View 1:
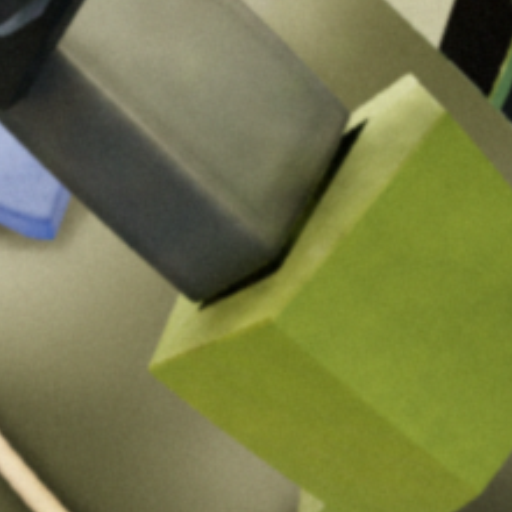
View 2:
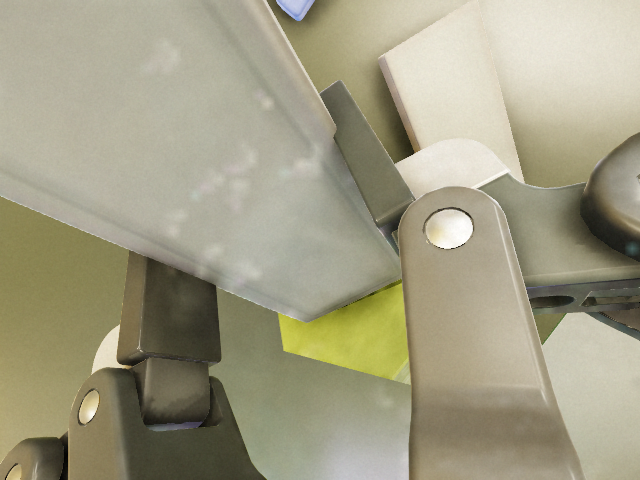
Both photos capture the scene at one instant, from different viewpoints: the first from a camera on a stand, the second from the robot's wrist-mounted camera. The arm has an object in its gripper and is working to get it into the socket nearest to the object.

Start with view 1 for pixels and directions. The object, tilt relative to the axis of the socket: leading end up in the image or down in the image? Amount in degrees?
0.8° up
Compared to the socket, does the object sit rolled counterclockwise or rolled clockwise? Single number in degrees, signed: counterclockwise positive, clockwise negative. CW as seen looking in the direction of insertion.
2.7
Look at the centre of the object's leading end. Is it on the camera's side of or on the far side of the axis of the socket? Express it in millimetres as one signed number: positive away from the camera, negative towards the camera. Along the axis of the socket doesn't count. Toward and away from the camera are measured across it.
-3.3
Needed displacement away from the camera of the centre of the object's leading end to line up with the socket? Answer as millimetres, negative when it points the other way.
3.3
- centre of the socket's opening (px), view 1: (286, 210)
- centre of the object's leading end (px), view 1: (281, 207)
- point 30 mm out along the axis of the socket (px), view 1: (190, 115)
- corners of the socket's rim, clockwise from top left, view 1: (291, 170), (371, 114), (279, 271), (193, 314)
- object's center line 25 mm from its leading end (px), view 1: (197, 128)
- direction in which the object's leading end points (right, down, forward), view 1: [0.69, 0.68, 0.25]
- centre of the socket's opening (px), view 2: (353, 265)
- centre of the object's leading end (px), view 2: (348, 269)
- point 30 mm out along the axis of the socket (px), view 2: (324, 233)
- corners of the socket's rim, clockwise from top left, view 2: (294, 259), (397, 210), (428, 272), (308, 321)
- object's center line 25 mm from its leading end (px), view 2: (321, 245)
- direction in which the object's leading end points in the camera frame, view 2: [0.45, 0.43, 0.78]
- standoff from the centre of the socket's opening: 2.0 mm
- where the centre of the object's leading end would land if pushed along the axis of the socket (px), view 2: (349, 271)
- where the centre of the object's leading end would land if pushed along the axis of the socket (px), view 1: (287, 214)
